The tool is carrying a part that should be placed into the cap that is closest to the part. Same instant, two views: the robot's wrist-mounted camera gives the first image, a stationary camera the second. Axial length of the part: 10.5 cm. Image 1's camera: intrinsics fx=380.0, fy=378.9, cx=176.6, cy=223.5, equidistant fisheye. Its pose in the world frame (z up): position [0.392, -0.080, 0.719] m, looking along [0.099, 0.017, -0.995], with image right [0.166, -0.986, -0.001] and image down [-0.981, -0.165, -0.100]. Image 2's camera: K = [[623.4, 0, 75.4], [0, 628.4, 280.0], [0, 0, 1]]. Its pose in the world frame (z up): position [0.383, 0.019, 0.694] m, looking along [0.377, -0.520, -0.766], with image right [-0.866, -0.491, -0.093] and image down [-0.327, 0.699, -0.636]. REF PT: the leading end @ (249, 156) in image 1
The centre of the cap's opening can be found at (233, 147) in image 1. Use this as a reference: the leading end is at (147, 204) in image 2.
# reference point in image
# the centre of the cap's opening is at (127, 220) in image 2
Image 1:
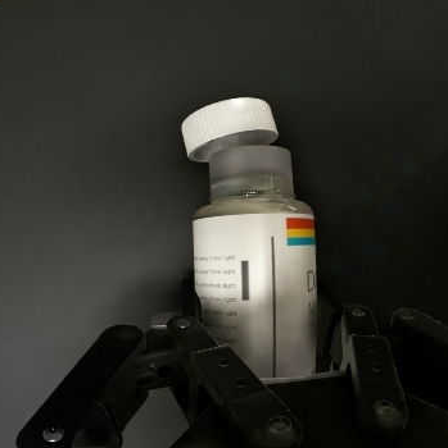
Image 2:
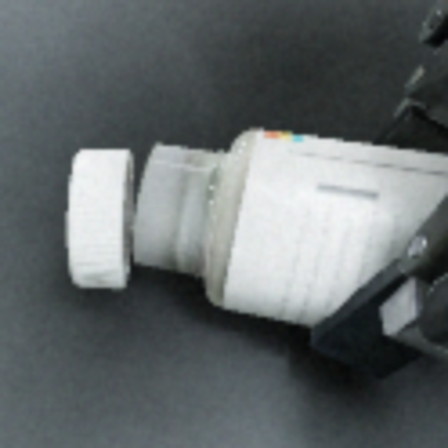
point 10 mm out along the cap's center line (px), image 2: (161, 220)
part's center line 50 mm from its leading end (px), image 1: (255, 275)
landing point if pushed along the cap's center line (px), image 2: (128, 204)
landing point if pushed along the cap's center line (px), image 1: (246, 144)
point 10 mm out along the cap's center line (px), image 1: (239, 169)
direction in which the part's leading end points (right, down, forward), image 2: [-0.95, -0.20, 0.25]
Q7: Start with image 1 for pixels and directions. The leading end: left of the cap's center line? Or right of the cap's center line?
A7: right
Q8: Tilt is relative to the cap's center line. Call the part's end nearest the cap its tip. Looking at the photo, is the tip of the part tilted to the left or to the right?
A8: To the right.
